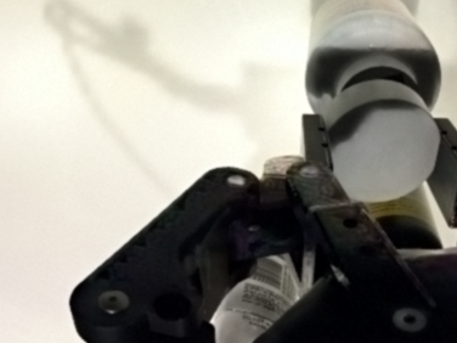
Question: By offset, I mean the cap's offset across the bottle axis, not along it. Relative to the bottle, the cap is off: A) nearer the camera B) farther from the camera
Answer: B
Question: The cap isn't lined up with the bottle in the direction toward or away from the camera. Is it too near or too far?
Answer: Too far
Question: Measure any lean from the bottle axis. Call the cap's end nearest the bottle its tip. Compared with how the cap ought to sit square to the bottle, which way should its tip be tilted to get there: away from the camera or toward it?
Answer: Away from the camera
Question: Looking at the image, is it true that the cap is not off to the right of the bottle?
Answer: Yes
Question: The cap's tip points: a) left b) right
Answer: a
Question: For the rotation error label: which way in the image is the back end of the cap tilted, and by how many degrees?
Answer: Right, 4°
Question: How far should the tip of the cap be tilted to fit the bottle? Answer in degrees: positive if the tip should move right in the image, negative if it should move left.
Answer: +4°
